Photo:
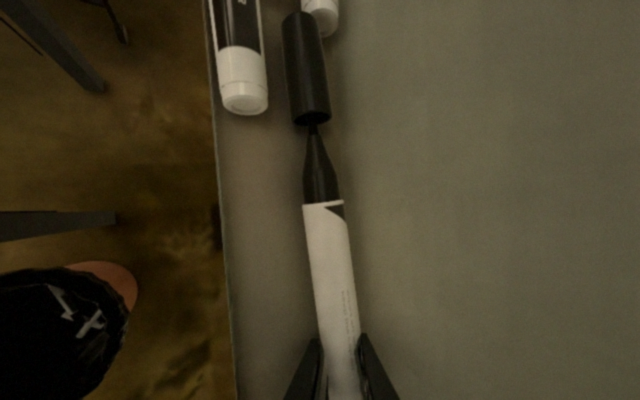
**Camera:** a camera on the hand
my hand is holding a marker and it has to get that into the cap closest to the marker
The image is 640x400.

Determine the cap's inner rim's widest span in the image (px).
36

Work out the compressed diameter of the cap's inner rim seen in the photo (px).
13

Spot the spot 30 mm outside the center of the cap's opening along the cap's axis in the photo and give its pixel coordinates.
(321,189)

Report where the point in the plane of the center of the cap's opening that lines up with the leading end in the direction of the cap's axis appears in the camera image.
(311,117)

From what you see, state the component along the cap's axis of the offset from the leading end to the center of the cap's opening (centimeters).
0.1

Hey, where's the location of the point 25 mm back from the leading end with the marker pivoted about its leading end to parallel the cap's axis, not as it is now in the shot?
(319,179)

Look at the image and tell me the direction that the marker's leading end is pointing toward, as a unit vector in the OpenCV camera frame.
[-0.13, -0.99, -0.02]

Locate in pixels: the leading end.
(311,119)

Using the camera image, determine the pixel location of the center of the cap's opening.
(312,119)

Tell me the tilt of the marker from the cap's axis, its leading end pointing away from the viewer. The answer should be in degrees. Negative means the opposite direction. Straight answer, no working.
1.1

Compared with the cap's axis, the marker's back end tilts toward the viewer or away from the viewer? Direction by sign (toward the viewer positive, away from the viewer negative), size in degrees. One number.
1.1
